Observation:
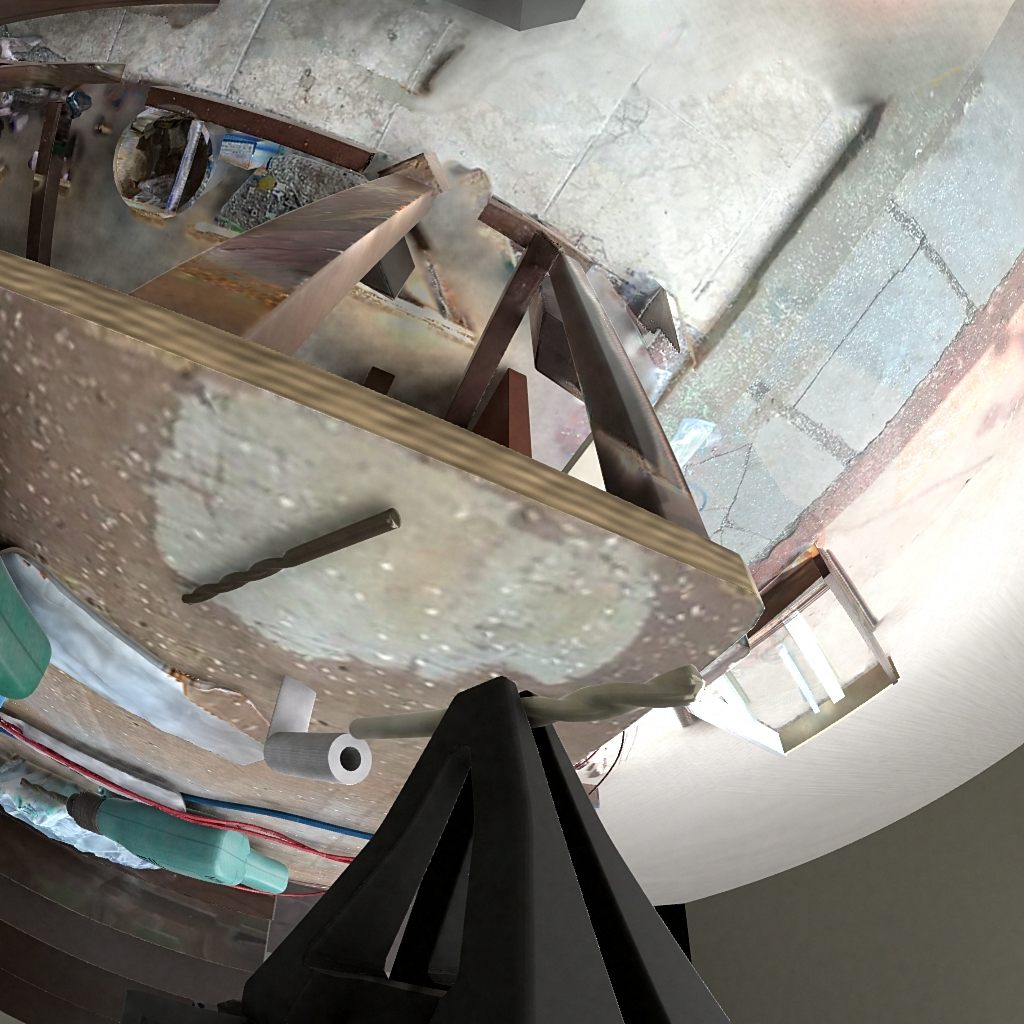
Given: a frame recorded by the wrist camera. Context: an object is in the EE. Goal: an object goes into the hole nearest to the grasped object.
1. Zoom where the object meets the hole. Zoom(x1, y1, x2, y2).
zoom(310, 660, 460, 810)
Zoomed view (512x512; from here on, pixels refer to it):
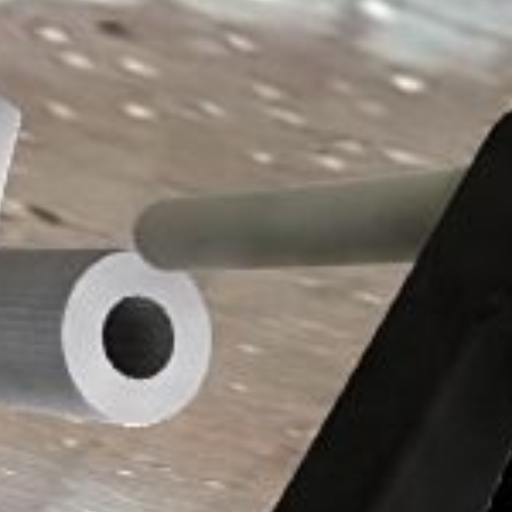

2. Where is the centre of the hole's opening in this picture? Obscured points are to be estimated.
(138, 337)

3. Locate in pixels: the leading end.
(165, 234)

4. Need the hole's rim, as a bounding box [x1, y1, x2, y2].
[101, 295, 175, 380]

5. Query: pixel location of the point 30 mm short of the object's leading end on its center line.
(379, 220)

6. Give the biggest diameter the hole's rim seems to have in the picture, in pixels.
85 px

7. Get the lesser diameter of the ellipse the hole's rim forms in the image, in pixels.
72 px

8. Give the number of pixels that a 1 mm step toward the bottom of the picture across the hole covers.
11.7

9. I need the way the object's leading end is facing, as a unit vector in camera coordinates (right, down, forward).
[-0.71, 0.35, 0.61]

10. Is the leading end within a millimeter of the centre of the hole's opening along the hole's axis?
no

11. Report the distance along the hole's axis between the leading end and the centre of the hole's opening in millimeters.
4.6 mm

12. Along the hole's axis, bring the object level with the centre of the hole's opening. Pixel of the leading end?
(134, 234)

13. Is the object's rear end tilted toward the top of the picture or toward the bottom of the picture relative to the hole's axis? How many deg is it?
up, 0.8 deg

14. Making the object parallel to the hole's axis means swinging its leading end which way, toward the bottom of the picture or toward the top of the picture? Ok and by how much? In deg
up, 0.8 deg

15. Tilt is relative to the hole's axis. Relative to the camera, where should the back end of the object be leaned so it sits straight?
Away from the camera

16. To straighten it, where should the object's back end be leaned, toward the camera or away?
It should be leaned away from the camera.

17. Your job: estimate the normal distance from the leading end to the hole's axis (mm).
8.8 mm
